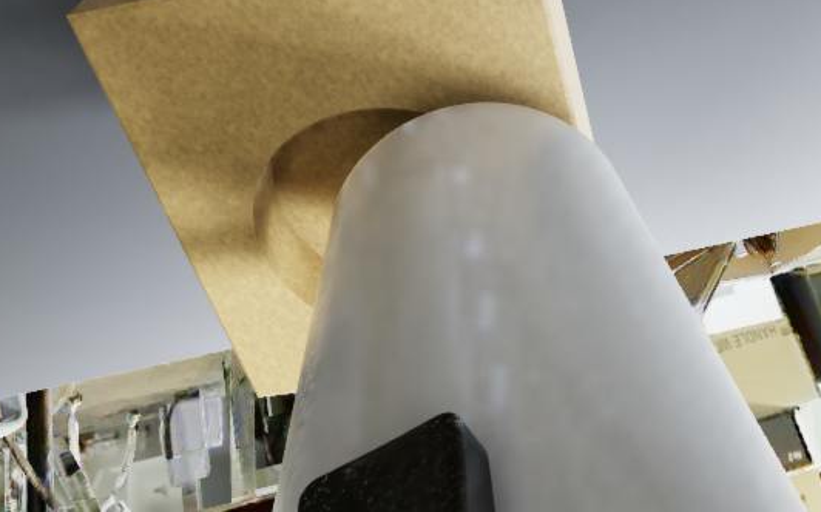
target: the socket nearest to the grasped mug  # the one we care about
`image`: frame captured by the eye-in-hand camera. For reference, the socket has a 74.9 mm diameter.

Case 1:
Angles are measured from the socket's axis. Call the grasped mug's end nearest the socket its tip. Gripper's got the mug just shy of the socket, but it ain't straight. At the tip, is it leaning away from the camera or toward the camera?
Away
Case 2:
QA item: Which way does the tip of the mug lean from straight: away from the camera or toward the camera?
The tip leans 6.9° away from the camera.
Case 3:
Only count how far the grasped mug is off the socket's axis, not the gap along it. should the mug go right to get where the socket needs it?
no
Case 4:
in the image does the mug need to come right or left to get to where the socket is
left
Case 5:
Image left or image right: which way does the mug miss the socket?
Image right
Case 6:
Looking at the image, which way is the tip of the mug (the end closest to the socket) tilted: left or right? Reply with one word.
left
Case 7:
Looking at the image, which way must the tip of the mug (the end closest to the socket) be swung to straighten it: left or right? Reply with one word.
right
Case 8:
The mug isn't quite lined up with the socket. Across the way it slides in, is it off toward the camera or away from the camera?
toward
